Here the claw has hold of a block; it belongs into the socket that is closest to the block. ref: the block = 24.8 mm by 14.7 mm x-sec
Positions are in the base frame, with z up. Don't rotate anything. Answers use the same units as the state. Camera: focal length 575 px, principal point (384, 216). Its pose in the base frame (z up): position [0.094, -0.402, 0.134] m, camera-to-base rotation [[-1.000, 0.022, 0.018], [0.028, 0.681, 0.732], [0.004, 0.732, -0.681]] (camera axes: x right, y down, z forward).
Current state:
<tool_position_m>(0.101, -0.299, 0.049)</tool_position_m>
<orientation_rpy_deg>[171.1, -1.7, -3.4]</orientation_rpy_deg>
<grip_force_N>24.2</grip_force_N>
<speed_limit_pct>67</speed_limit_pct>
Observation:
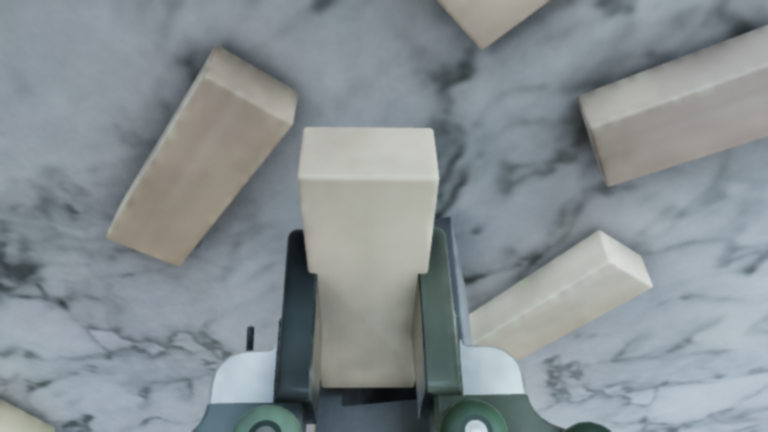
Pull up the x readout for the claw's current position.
0.101

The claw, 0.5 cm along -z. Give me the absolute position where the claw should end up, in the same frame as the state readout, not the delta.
(0.101, -0.299, 0.044)
